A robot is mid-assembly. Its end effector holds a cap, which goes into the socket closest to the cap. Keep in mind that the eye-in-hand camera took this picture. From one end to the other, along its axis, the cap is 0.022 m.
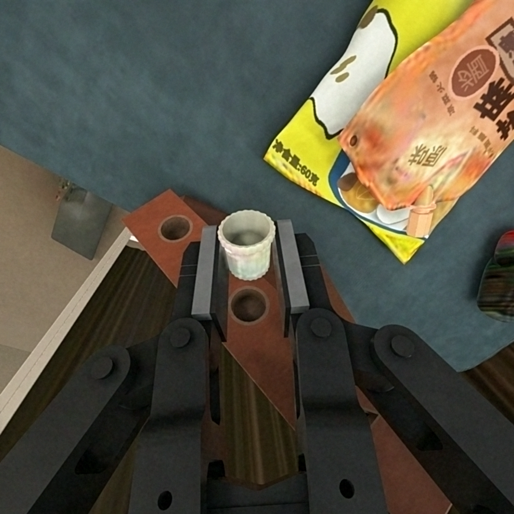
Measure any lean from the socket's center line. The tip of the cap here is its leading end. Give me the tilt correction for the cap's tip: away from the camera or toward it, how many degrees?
Away from the camera, 9°
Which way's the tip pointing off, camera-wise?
Toward the camera.
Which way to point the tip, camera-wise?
Away from the camera.
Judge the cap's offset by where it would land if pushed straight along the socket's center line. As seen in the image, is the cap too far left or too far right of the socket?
Too far right
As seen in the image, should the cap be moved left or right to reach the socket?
Left
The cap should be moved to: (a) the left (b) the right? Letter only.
a
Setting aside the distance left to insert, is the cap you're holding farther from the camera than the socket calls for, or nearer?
Farther
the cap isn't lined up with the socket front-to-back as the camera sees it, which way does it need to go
forward, toward the camera
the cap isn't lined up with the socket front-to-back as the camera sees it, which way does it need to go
forward, toward the camera
